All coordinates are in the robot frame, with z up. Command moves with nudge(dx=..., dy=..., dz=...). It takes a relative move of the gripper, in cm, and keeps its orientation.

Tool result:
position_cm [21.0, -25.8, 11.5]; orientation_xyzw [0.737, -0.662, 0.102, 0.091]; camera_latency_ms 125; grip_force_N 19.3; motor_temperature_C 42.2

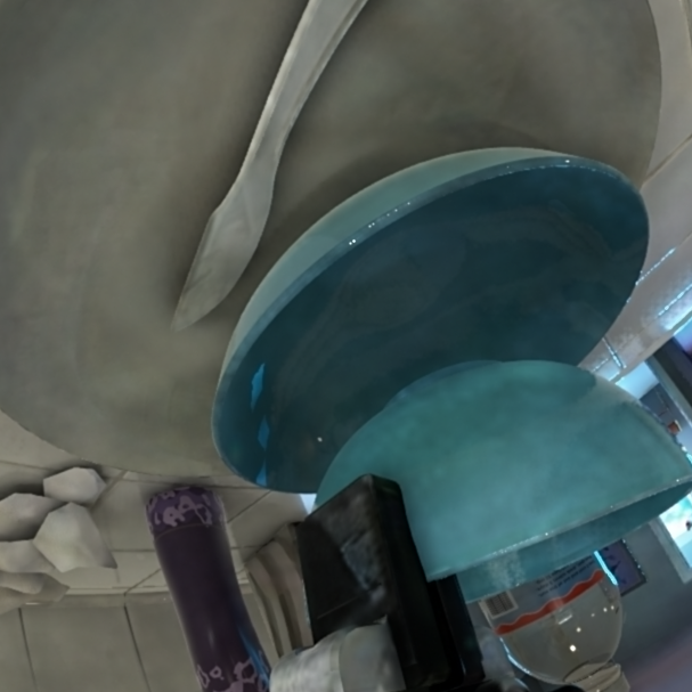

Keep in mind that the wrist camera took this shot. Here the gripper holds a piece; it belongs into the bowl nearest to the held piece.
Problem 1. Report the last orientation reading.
[0.737, -0.662, 0.102, 0.091]
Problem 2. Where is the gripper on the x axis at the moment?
21.0
